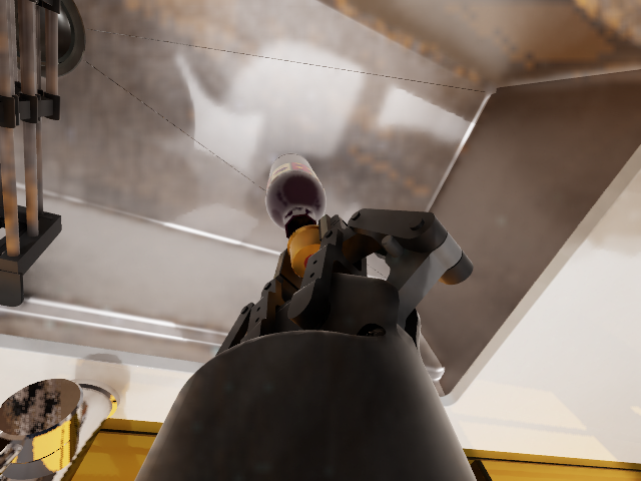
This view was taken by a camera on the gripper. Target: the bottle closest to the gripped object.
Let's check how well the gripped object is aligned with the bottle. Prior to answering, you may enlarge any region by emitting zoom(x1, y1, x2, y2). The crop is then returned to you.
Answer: zoom(250, 180, 360, 290)
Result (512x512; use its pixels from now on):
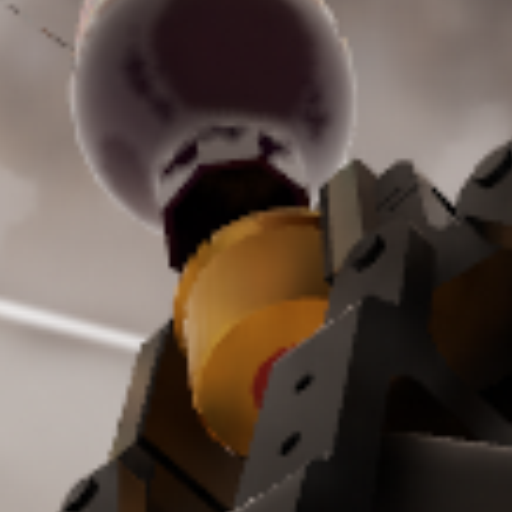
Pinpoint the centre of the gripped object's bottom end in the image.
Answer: (285, 306)
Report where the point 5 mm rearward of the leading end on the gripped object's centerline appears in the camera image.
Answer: (289, 325)
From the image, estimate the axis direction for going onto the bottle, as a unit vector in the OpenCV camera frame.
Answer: [-0.13, -0.42, 0.90]
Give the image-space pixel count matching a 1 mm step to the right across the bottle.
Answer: 6.0
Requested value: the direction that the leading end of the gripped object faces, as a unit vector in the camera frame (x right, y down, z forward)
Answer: [-0.15, -0.52, 0.84]
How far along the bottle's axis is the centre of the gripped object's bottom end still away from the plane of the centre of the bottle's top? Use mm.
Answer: 26.4 mm
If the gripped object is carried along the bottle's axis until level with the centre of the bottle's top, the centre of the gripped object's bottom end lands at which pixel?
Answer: (269, 237)
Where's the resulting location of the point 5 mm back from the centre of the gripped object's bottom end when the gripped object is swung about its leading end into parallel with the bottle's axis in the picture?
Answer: (288, 321)
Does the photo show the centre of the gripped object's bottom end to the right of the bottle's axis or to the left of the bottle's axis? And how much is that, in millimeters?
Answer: Right, 4.7 mm
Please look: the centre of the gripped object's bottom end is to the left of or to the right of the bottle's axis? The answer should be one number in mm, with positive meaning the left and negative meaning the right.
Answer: -4.7
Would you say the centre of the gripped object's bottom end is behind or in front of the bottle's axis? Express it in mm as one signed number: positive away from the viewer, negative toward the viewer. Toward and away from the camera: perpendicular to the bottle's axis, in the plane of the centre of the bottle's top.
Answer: 2.6
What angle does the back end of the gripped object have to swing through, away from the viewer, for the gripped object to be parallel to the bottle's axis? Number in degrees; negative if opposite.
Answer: -7
